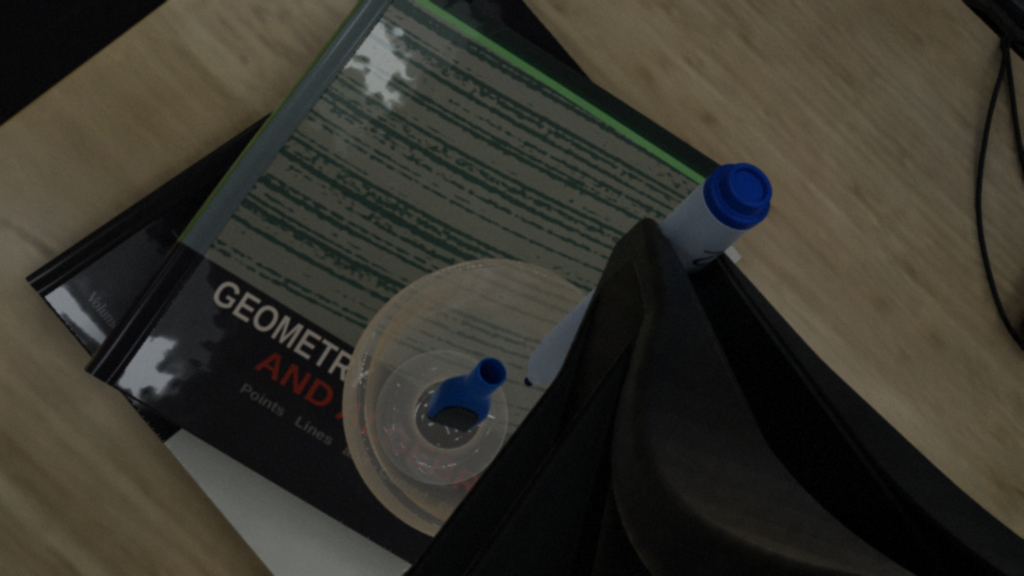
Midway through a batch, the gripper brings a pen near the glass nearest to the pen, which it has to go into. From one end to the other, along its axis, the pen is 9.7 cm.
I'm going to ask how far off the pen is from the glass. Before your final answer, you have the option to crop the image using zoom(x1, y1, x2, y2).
zoom(330, 96, 810, 576)
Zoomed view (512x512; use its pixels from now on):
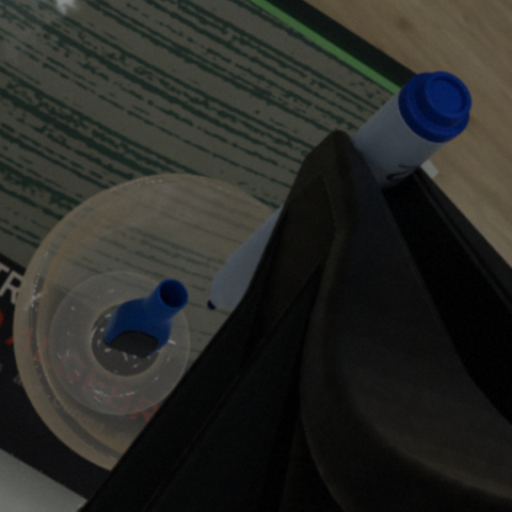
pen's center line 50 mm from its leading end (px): (302, 224)
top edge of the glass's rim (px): (181, 181)
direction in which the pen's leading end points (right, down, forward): [-0.31, 0.39, 0.86]
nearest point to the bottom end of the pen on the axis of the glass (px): (206, 310)
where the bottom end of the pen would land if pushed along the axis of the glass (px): (185, 315)

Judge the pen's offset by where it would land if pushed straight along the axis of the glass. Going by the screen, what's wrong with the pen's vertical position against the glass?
It's high

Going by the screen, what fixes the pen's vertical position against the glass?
Bring it lower

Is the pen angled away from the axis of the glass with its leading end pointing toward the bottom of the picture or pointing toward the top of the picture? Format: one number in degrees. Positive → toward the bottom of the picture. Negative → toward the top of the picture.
12.3

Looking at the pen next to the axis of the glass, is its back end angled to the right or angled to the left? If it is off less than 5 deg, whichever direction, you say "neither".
right

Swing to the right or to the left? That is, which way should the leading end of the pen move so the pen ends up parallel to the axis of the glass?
right
